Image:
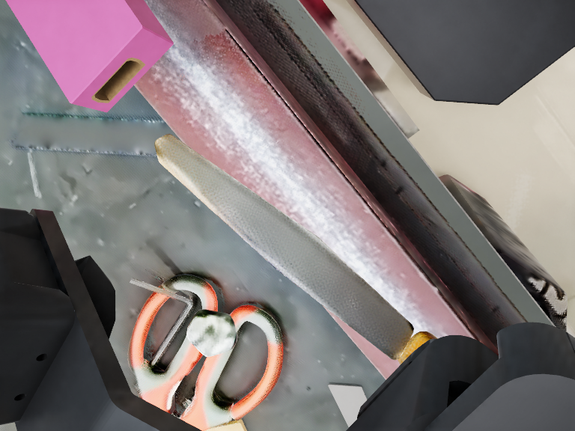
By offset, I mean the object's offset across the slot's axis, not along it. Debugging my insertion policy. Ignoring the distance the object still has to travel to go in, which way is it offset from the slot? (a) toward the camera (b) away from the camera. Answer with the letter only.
b
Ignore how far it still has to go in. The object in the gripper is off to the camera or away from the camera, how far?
Away from the camera, 2.0 mm.
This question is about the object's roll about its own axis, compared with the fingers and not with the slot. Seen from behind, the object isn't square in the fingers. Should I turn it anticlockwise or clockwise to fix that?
anticlockwise
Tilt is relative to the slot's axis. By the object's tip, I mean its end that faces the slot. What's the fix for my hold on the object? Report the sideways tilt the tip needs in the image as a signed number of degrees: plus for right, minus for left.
16°
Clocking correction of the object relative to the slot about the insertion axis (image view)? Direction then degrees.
CCW 10 deg
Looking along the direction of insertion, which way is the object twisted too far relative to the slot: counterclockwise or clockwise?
clockwise
